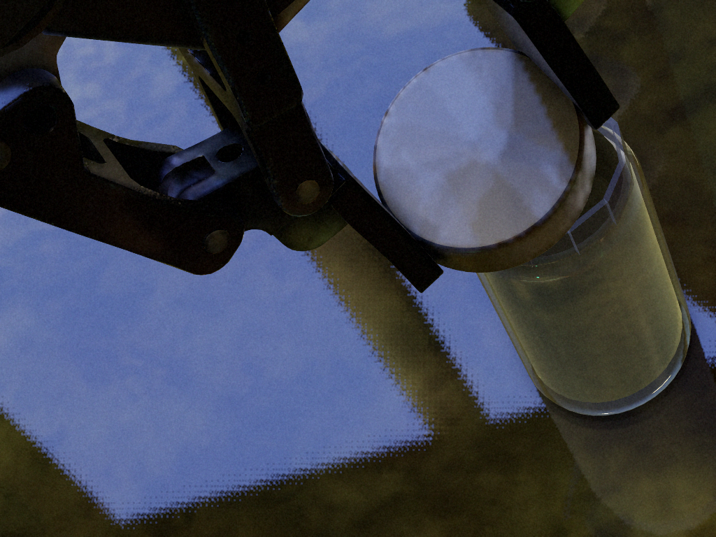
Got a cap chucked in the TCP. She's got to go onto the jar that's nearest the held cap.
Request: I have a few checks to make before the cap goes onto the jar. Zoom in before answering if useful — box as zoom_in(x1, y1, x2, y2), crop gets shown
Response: zoom_in(250, 0, 680, 430)
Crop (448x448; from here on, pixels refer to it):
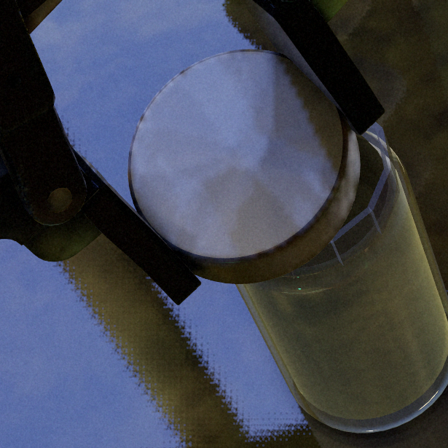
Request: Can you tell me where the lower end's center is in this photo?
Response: (249, 176)
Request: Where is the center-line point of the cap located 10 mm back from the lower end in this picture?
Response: (237, 158)
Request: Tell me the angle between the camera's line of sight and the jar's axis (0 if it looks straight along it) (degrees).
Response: 37°
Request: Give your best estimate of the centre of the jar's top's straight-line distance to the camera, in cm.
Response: 36.0 cm
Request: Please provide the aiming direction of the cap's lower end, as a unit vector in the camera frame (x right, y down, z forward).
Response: [0.30, 0.29, 0.91]
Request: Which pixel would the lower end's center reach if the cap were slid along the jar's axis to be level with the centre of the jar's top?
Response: (258, 195)
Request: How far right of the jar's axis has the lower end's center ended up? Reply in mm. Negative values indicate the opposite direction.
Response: -8.7
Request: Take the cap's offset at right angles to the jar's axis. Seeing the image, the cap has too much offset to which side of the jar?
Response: The left
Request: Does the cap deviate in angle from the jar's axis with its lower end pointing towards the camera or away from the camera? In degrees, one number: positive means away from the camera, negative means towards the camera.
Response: 13
